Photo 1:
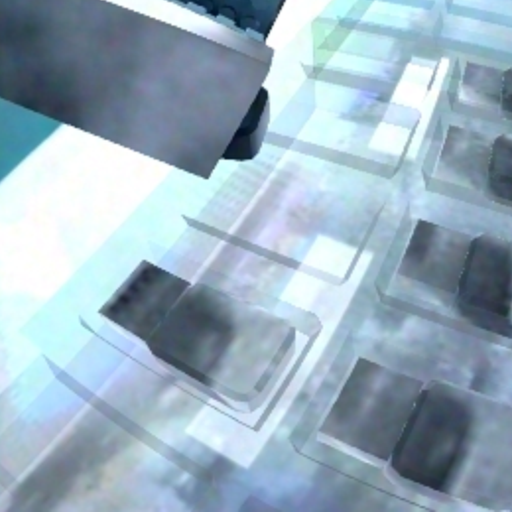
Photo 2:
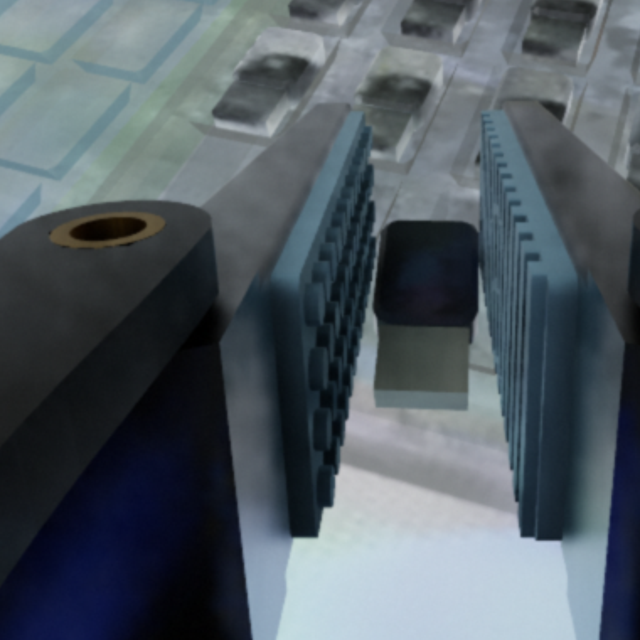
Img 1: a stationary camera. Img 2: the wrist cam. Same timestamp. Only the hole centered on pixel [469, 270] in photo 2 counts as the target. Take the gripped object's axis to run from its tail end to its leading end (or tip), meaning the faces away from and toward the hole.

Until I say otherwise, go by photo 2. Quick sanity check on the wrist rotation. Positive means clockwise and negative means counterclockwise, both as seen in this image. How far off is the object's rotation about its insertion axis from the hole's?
-14.9°
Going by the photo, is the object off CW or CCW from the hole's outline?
It's off 14.9° CCW.
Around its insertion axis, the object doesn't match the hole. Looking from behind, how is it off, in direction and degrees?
Counter-clockwise by 14.9°
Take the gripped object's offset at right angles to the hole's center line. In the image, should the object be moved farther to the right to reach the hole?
Yes
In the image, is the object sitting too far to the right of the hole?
No
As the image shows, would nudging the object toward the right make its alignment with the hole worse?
No
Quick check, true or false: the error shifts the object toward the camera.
True
